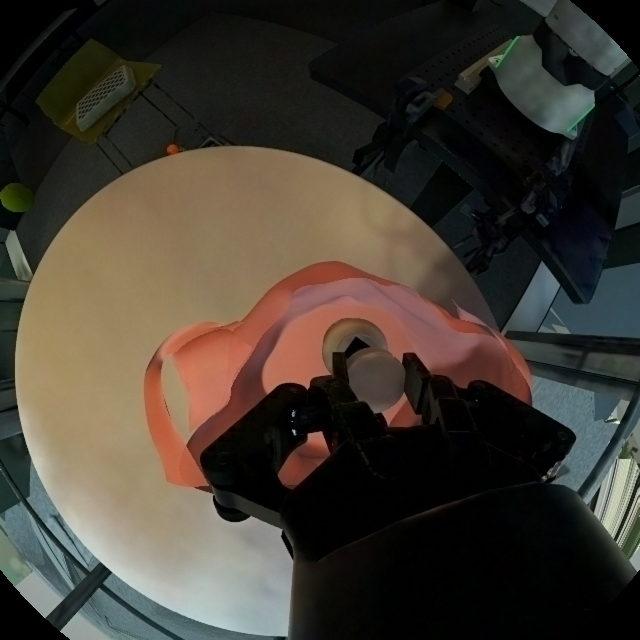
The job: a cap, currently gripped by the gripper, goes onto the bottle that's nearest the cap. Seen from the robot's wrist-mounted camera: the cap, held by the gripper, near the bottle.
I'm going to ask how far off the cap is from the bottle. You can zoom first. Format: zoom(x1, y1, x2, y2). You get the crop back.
zoom(300, 320, 430, 450)
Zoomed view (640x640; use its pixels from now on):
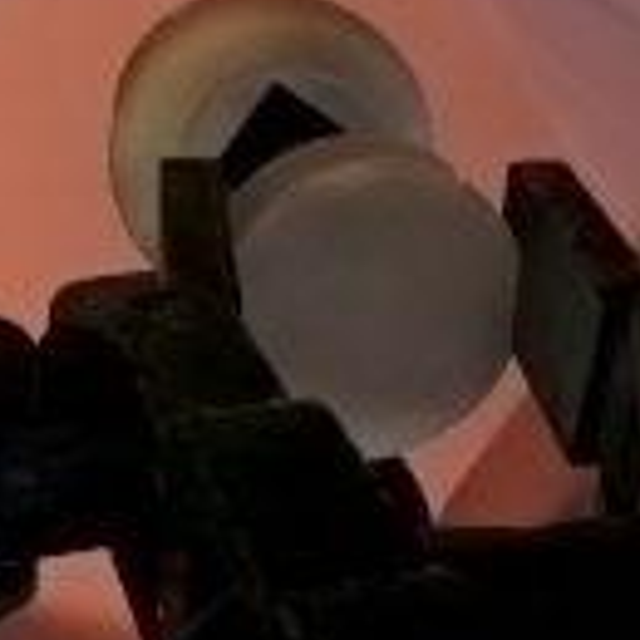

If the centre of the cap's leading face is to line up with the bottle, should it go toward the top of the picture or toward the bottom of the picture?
Up

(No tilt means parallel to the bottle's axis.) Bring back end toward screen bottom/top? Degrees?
Toward screen top, 9°

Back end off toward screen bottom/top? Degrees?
Toward screen bottom, 9°

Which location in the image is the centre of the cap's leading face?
x=349, y=282

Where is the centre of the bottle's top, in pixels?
x=290, y=176

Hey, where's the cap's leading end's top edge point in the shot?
x=358, y=133

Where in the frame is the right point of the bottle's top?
x=392, y=175

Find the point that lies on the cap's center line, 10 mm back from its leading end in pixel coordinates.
x=368, y=312

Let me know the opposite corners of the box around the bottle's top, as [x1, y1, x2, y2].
[189, 75, 390, 275]

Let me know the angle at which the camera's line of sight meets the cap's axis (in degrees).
26

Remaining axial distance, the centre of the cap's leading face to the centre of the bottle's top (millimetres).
Unclear from nearly end-on: about 25 to 46 mm. A side view would settle it.

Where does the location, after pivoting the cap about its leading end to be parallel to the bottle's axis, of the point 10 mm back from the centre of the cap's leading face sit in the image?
x=362, y=299

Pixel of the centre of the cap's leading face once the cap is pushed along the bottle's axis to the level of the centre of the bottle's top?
x=313, y=234
